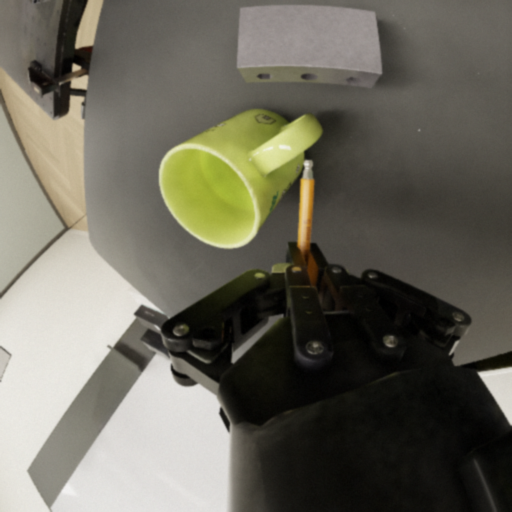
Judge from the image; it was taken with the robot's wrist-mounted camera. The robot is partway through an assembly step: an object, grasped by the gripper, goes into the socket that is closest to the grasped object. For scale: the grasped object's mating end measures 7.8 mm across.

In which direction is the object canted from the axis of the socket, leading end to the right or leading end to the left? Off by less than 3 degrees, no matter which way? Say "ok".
ok
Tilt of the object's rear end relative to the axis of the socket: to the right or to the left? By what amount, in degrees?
0 degrees
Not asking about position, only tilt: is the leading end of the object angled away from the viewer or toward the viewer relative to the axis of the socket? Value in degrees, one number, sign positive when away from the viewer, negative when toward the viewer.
-6
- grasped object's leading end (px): (308, 159)
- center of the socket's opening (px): (309, 76)
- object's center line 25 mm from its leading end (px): (306, 202)
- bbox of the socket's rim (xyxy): [300, 73, 318, 80]
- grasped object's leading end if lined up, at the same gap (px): (308, 159)
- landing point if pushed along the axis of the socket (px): (309, 77)
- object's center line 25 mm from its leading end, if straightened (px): (306, 203)
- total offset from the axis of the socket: 2 mm
